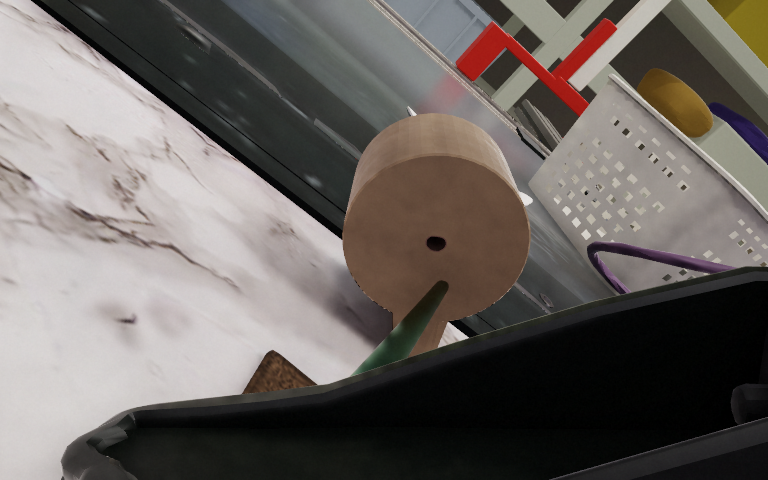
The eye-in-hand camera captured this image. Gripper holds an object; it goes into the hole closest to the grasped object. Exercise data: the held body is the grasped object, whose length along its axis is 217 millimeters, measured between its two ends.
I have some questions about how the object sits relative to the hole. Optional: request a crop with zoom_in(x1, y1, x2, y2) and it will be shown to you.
zoom_in(360, 190, 530, 360)
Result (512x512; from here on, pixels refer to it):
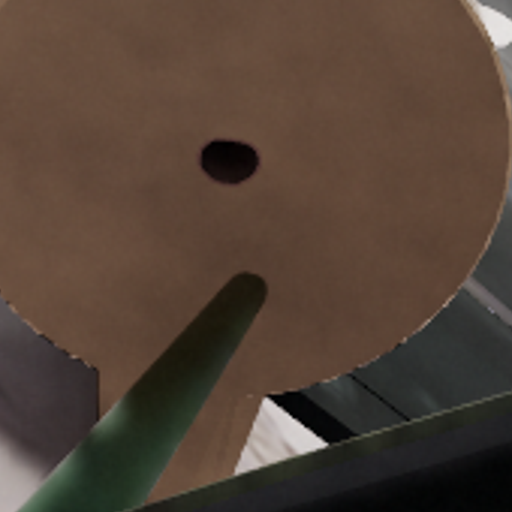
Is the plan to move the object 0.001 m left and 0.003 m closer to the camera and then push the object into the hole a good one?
No. Swing the object's back end 15° right and 11° farther from the camera, pivoting on its leading end. Then make that move, and push it straight in.
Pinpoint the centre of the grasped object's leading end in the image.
[252, 282]
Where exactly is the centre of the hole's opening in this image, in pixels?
[228, 162]
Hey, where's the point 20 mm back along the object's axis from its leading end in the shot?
[184, 382]
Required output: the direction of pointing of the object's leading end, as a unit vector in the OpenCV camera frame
[0.31, -0.27, 0.91]
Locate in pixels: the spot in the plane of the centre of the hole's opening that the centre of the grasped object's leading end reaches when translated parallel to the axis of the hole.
[243, 191]
